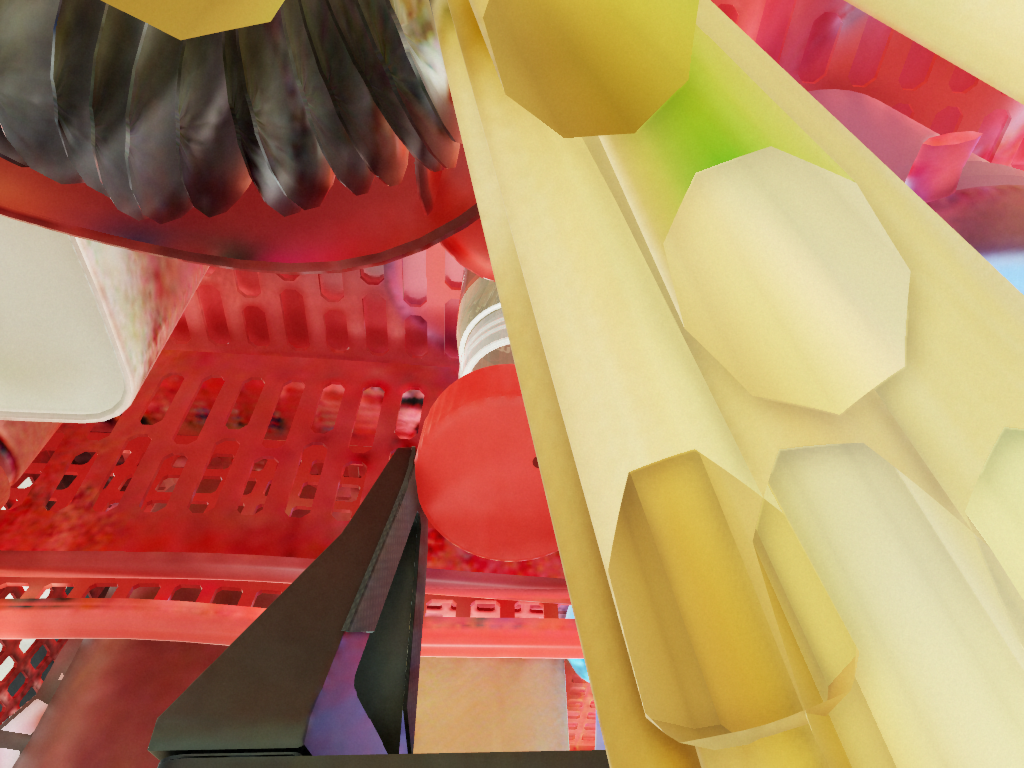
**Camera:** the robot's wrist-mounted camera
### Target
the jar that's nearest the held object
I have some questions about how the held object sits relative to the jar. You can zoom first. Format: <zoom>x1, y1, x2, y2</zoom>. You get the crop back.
<zoom>380, 260, 650, 530</zoom>
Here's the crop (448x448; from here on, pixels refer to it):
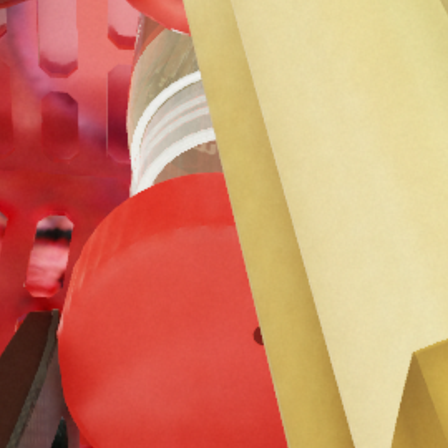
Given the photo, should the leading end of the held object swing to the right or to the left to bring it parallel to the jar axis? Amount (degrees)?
Left, 1.1 degrees
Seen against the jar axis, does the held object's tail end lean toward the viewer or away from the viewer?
Toward
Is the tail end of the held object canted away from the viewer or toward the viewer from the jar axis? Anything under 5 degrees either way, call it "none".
Toward
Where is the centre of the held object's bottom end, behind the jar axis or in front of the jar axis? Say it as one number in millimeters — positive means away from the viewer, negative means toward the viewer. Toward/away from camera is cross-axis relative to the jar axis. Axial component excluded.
-0.3
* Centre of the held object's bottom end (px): (218, 312)
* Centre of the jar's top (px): (242, 219)
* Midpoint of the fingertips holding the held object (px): (218, 334)
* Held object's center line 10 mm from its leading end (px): (216, 346)
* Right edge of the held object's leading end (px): (370, 314)
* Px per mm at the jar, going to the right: 6.4
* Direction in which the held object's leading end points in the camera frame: [0.03, -0.37, 0.93]
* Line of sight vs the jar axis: 38.4 degrees
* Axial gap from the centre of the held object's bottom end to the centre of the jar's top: 21.7 mm
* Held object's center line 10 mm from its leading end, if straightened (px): (218, 362)
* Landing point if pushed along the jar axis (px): (220, 217)
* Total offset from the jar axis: 3.5 mm
